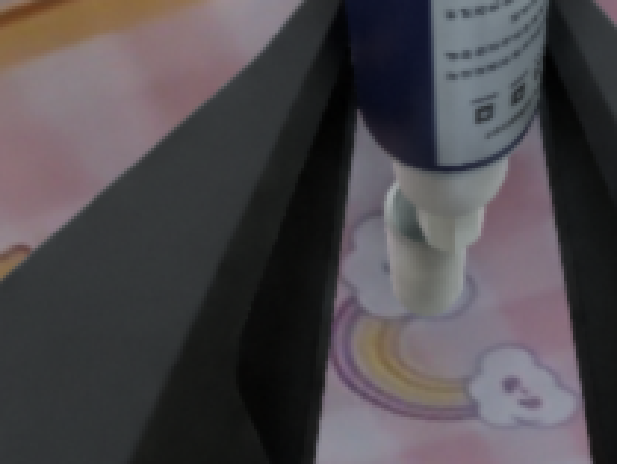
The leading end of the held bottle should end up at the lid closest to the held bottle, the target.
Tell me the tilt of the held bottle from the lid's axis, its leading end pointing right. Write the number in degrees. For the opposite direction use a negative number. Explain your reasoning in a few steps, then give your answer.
Leading end at (451, 215)
50 mm back along its center line: (448, 51)
If it were straight, that would be at (449, 16)
The difference has a component of 2.7 px left
At about 5.69 px/mm, that's 2.7 / 5.69 = 0.5 mm
Its rear end leans asin(0.5 / 50) = 1° that way, so its leading end points right
=> 1

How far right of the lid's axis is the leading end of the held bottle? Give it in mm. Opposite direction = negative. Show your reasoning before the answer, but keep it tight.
Leading end at (451, 215), lid at (426, 205)
Gap along the axis ≈ 5.0 mm
Pushed straight in, it lands at (451, 233)
Its miss has a component of 25.0 px right
Scale that way ≈ 4.65 px/mm
Offset = 25.0 / 4.65 = 5.4 mm
=> 5.4

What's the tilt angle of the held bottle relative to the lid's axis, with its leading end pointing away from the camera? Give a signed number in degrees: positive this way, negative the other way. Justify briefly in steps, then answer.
If it were straight, the held bottle would be seen about 36° from end-on
It's seen about 27° from end-on
Its rear end leans 36 - 27 = 9° toward the camera, so its leading end points away from the camera
=> 9

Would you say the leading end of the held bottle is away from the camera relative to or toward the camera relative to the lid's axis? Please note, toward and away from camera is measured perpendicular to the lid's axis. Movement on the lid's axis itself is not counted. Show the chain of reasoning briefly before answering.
Leading end at (451, 215), lid at (426, 205)
Gap along the axis ≈ 5.0 mm
Pushed straight in, it lands at (451, 233)
Its miss has a component of 28.4 px toward the camera
Scale that way ≈ 4.69 px/mm
Offset = 28.4 / 4.69 = 6.1 mm
=> toward
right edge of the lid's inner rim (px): (461, 204)
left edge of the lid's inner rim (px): (390, 207)
